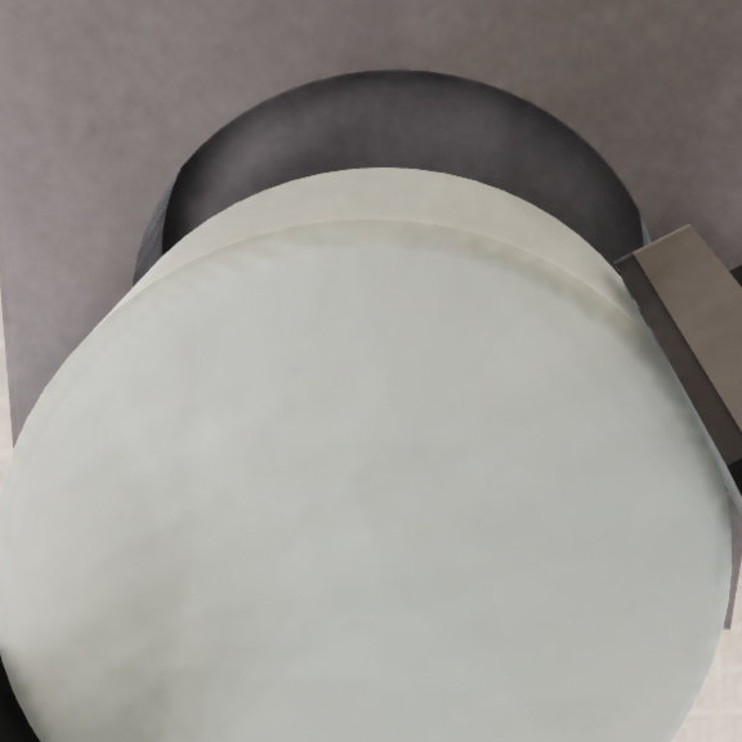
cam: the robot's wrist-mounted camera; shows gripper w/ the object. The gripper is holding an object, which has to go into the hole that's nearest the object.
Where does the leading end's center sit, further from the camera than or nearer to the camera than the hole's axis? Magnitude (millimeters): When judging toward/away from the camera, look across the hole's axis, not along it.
2.6 mm further
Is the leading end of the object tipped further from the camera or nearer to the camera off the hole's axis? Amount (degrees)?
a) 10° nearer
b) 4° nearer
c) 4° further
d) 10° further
d
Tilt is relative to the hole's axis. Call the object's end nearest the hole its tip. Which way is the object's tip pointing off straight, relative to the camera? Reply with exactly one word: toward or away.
away
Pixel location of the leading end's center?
(387, 458)
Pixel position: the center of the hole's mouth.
(402, 323)
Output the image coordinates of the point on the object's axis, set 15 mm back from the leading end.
(377, 538)
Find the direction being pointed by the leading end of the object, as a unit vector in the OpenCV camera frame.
[-0.11, -0.18, 0.98]
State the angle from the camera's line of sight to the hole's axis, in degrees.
27
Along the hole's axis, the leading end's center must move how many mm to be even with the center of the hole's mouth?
20.9 mm
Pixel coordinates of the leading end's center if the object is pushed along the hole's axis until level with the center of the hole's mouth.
(398, 345)
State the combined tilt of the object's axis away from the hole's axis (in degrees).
10
